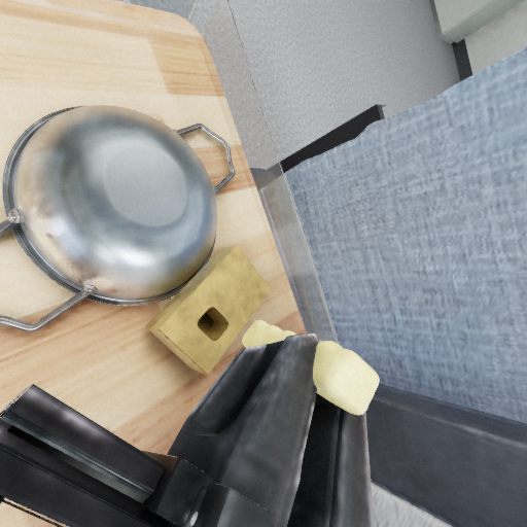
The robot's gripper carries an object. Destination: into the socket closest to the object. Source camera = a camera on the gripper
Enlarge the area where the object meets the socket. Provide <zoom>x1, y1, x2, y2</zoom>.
<zoom>140, 210, 400, 470</zoom>
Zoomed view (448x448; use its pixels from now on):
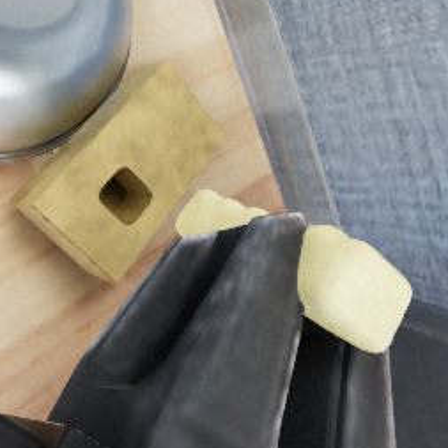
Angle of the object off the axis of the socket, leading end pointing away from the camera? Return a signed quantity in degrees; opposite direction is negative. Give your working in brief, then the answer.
If it were straight, the object would be seen about 38° from end-on
It's seen about 27° from end-on
Its rear end leans 38 - 27 = 11° nearer to the camera, so its leading end points further from the camera
Answer: 11
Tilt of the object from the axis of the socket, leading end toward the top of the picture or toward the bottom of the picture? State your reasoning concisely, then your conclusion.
Leading end at [204, 221]
50 mm back along its center line: [355, 289]
If it were straight, that would be at [406, 253]
The difference has a component of 40.9 px toward the bottom of the picture
At about 7.32 px/mm, that's 40.9 / 7.32 = 5.6 mm
Its rear end leans asin(5.6 / 50) = 6° that way, so its leading end points toward the top of the picture
Answer: Up
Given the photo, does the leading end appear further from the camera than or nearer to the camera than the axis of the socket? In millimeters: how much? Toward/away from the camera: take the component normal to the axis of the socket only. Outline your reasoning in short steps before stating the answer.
Leading end at [204, 221], socket at [126, 196]
Gap along the axis ≈ 36.1 mm
Pushed straight in, it lands at [129, 208]
Its miss has a component of 5.4 px further from the camera
Scale that way ≈ 3.06 px/mm
Offset = 5.4 / 3.06 = 1.8 mm
Answer: 1.8 mm further
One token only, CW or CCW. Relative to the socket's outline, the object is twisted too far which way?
CCW
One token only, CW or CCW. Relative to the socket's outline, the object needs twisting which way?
CW
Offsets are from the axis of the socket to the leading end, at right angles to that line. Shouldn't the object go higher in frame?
Yes
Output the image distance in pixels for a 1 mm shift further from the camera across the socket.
3.1
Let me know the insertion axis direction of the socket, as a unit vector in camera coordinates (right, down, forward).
[-0.62, 0.11, 0.78]
